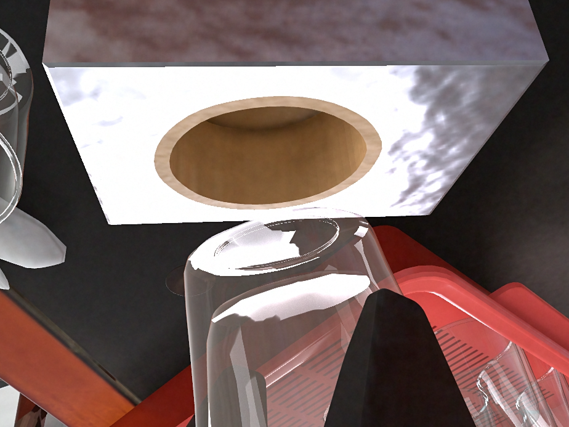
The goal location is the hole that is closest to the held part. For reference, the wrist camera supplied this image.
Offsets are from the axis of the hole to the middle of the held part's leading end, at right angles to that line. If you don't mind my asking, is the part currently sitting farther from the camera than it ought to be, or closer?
closer
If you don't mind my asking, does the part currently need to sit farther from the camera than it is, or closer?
farther
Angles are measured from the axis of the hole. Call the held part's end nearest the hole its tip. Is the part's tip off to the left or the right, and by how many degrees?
The left, 8°
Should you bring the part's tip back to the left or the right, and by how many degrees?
The right, 8°
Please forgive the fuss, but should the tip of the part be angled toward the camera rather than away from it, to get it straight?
No
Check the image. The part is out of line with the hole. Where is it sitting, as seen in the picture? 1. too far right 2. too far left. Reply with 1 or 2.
1
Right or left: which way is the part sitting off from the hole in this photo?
right
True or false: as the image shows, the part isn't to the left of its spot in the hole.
True
